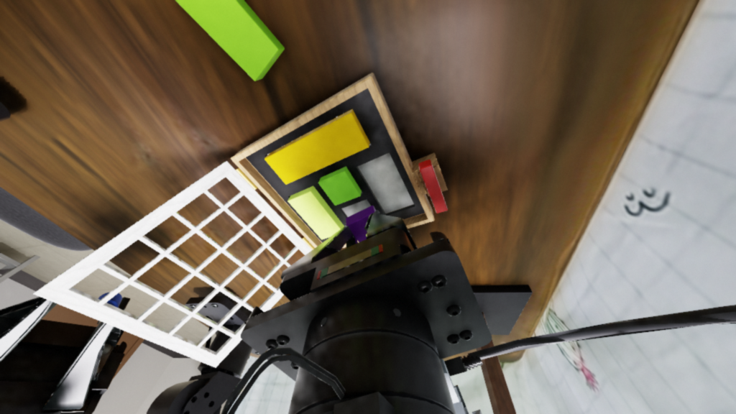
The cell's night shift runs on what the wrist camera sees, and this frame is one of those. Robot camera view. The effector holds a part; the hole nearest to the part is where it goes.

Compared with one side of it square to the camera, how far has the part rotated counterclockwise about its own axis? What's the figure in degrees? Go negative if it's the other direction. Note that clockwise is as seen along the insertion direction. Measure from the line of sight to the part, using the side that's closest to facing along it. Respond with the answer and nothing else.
21
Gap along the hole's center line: 14.8 mm
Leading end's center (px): (366, 221)

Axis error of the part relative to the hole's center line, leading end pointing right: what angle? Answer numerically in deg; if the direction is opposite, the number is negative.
-11

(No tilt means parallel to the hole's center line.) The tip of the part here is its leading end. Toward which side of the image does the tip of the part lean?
Left
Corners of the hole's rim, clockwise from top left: (339, 209), (366, 199), (380, 221), (354, 229)
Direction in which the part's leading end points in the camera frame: [-0.11, -0.59, 0.80]
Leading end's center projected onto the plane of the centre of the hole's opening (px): (367, 211)

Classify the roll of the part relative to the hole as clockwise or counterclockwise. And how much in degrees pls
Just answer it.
0 degrees

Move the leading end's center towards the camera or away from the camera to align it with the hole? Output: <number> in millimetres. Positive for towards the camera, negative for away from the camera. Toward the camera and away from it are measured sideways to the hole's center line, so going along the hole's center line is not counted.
-6.7
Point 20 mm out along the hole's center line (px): (357, 229)
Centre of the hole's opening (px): (360, 215)
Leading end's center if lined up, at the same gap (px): (358, 225)
